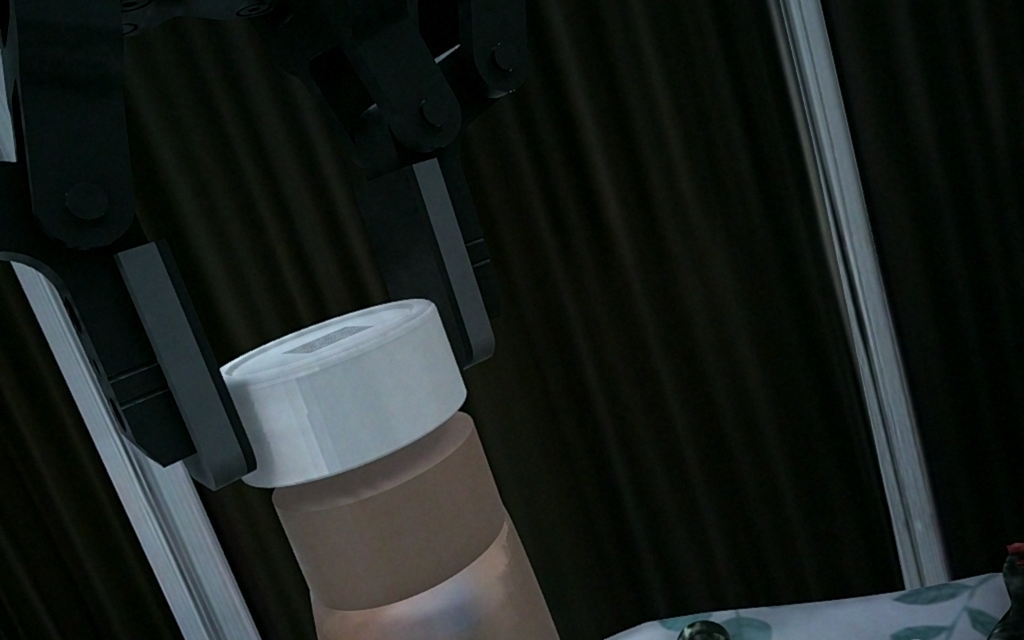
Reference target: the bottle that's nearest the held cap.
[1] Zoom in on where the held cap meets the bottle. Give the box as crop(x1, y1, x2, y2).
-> crop(230, 220, 650, 640)
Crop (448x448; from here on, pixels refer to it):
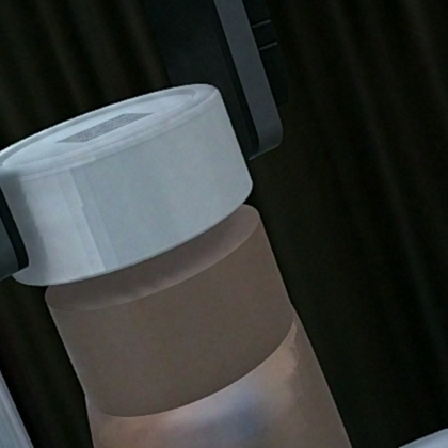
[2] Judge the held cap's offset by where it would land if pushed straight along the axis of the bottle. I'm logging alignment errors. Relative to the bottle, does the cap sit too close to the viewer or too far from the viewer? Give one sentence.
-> It sits too far from the viewer.
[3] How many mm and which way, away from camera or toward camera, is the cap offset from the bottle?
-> 2.9 mm away from the camera.
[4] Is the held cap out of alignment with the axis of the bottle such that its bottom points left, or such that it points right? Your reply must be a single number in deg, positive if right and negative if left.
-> -1
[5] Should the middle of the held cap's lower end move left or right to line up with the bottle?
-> Right
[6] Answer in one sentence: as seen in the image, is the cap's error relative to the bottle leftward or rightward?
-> Its error is leftward.
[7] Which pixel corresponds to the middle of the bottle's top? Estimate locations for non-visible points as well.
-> (153, 251)
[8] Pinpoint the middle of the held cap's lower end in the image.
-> (135, 224)
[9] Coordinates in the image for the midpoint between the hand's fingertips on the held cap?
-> (115, 174)
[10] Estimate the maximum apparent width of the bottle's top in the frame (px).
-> 231 px
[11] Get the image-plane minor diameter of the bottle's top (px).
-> 68 px
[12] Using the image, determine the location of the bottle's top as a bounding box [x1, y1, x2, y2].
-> [44, 202, 259, 310]
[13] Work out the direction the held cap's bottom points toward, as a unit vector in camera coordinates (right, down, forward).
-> [0.30, 0.93, 0.20]
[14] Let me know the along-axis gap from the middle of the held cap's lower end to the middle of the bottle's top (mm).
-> 4.6 mm
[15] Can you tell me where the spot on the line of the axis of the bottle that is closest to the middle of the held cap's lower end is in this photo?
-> (144, 226)
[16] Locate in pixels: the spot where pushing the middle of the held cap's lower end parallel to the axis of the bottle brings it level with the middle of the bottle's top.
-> (144, 249)
